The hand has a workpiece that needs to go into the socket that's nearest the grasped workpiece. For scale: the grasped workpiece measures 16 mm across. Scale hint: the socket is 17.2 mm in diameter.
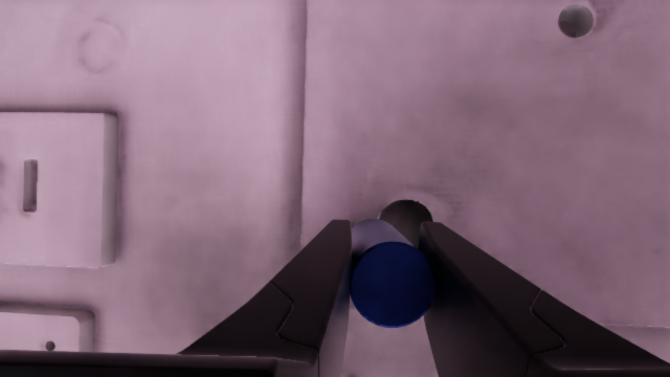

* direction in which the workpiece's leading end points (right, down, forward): [0.00, -0.03, 1.00]
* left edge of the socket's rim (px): (375, 229)
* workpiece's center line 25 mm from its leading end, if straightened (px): (368, 259)
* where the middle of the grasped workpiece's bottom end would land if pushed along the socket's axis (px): (373, 245)
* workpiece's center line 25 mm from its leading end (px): (380, 261)
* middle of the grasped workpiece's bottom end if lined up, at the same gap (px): (406, 230)

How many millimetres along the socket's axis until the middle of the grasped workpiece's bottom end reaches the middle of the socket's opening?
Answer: Unclear when looking along the axis: roughly 0 to 5 mm. A side view would help.

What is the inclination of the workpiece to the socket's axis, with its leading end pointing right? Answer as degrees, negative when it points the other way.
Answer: -6.8

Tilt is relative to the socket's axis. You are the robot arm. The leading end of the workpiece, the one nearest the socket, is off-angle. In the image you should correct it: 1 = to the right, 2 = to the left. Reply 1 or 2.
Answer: 1
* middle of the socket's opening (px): (406, 229)
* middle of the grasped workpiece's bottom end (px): (373, 246)

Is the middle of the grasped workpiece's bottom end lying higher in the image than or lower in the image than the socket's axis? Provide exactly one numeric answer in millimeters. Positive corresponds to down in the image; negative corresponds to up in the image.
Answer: 5

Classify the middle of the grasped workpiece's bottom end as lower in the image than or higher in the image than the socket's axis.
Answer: lower

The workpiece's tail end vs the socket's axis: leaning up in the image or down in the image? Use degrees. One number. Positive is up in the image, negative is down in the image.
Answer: -1.2

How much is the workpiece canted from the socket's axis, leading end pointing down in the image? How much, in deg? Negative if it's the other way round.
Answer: -1.2
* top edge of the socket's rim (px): (406, 199)
